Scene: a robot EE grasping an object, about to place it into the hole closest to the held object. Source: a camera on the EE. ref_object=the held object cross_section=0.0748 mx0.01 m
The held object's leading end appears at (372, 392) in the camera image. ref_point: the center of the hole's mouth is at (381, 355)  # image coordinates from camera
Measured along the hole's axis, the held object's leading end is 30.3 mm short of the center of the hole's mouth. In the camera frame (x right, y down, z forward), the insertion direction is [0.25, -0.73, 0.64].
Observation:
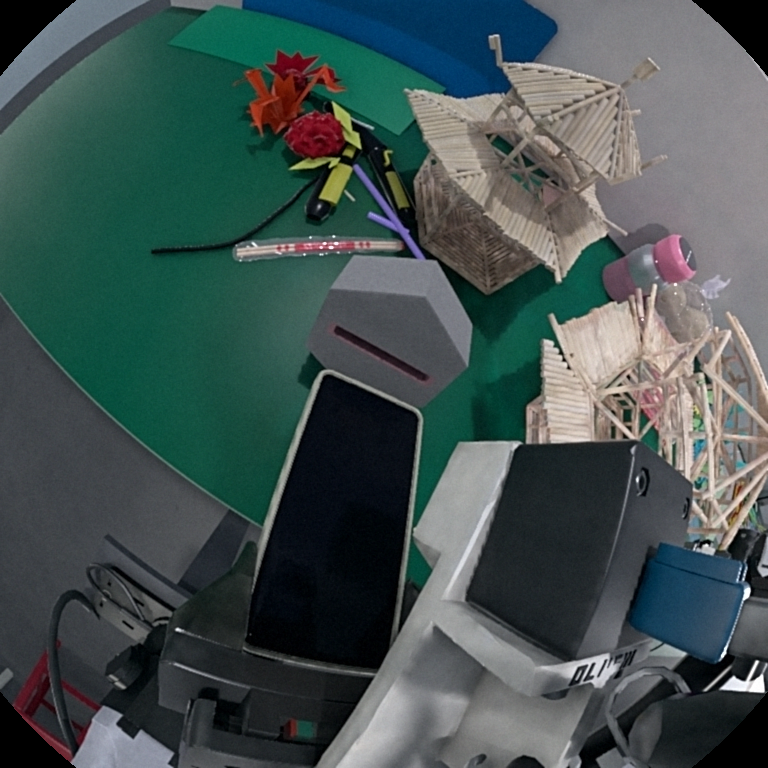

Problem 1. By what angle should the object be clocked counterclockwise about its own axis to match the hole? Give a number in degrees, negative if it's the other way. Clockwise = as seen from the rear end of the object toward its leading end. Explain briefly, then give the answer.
Across its leading end, its midline runs from (325, 371) to (416, 412)
Matched to the hole, that would run from (325, 371) to (416, 411)
So it's rolled about 1° clockwise
So: 1
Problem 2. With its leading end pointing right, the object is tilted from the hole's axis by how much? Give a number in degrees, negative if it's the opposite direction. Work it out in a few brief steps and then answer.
Leading end at (372, 392)
50 mm back along its center line: (357, 458)
If it were straight, that would be at (348, 457)
The difference has a component of 8.7 px right
At about 1.77 px/mm, that's 8.7 / 1.77 = 4.9 mm
Its rear end leans asin(4.9 / 50) = 6° that way, so its leading end points left
So: -6
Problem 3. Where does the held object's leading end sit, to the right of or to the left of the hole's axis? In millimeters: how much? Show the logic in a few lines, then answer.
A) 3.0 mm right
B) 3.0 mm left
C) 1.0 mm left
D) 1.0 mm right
Leading end at (372, 392), hole at (381, 355)
Gap along the axis ≈ 30.3 mm
Pushed straight in, it lands at (384, 360)
Its miss has a component of 4.2 px right
Scale that way ≈ 1.42 px/mm
Offset = 4.2 / 1.42 = 3.0 mm
So: A
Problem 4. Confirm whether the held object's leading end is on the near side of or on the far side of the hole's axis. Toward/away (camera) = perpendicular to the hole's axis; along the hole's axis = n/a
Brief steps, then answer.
Leading end at (372, 392), hole at (381, 355)
Gap along the axis ≈ 30.3 mm
Pushed straight in, it lands at (384, 360)
Its miss has a component of 4.1 px to the far side
Scale that way ≈ 0.98 px/mm
Offset = 4.1 / 0.98 = 4.2 mm
So: Far side
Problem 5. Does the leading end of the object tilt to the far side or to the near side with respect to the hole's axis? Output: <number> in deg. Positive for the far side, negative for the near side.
3
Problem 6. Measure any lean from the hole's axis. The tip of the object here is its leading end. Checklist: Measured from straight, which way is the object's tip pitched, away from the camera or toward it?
The tip is pitched 3° away from the camera.
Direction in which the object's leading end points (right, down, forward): [0.15, -0.73, 0.67]
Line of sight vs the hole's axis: 46°
